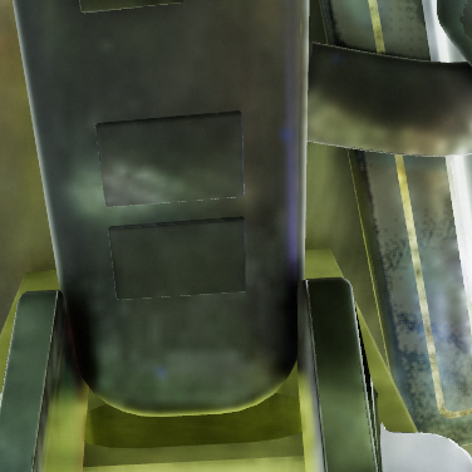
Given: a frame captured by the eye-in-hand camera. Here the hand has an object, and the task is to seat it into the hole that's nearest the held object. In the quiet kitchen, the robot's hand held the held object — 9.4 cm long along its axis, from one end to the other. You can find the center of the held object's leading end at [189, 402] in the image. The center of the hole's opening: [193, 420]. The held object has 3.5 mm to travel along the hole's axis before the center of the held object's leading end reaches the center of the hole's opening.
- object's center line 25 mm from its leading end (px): [179, 275]
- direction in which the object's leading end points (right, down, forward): [0.12, 0.82, 0.56]
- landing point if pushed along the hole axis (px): [191, 420]
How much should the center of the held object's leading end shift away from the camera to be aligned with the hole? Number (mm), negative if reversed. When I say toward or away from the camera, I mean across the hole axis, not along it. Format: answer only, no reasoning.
0.0
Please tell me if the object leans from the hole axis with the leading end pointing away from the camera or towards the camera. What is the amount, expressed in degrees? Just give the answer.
11° away
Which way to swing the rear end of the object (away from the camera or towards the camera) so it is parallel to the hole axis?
away
